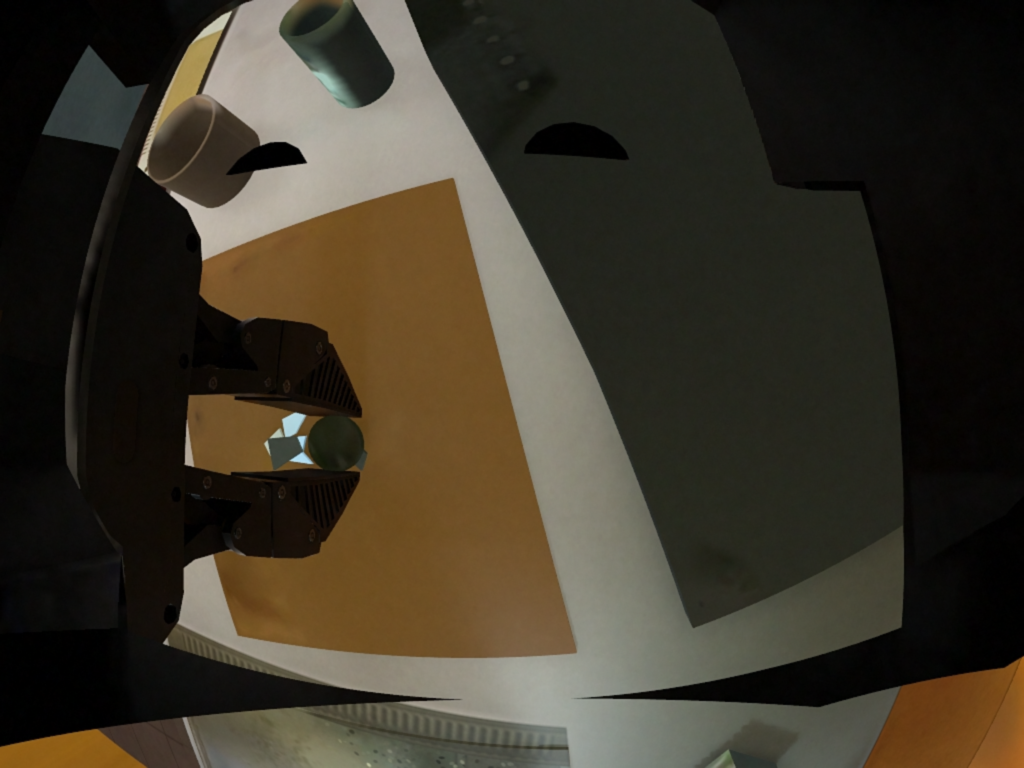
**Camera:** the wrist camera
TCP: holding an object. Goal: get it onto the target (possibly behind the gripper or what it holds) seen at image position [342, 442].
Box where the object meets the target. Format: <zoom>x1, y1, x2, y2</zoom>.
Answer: <zoom>290, 380, 410, 500</zoom>
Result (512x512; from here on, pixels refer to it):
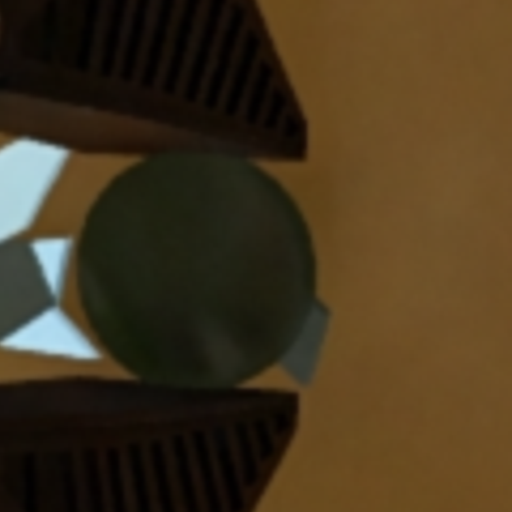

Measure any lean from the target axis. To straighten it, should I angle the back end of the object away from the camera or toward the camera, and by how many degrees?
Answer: Away from the camera, 11 degrees
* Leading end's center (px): (205, 268)
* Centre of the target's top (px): (223, 265)
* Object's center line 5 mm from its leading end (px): (190, 272)
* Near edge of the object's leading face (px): (315, 245)
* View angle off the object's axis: 19 degrees
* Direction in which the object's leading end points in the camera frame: [-0.06, 0.03, 1.00]
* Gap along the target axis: 4.9 mm
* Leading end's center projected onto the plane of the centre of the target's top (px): (226, 264)
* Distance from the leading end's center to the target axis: 0.4 mm
